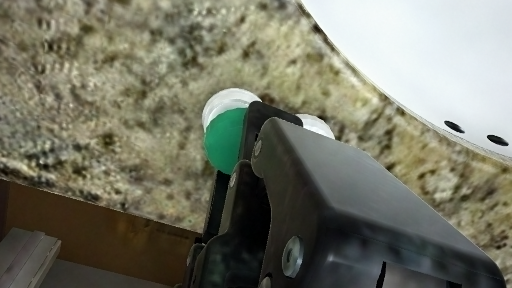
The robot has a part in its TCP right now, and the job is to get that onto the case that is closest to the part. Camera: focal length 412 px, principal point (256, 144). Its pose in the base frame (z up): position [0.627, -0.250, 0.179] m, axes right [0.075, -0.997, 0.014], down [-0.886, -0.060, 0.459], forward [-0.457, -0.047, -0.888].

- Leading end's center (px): (244, 137)
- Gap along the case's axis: 16 mm
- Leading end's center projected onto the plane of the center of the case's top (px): (244, 120)
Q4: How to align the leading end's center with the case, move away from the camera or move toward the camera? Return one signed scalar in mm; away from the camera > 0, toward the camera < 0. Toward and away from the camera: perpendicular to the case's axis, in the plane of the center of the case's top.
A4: +3
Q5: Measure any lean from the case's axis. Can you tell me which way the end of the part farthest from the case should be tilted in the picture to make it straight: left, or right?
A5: Left
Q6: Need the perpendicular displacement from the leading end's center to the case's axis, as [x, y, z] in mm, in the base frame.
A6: [-3.4, 4.3, 0.0]
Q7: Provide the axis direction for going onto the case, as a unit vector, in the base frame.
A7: [0.00, 0.00, -1.00]
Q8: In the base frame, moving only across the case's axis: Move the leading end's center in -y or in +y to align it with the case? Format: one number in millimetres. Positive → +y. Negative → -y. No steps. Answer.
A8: +4
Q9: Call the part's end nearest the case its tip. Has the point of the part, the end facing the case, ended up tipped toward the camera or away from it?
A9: Toward the camera
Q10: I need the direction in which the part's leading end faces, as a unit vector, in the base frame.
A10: [0.31, 0.05, -0.95]
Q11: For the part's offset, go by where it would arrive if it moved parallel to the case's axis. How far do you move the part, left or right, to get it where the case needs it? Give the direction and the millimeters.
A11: 4 mm left
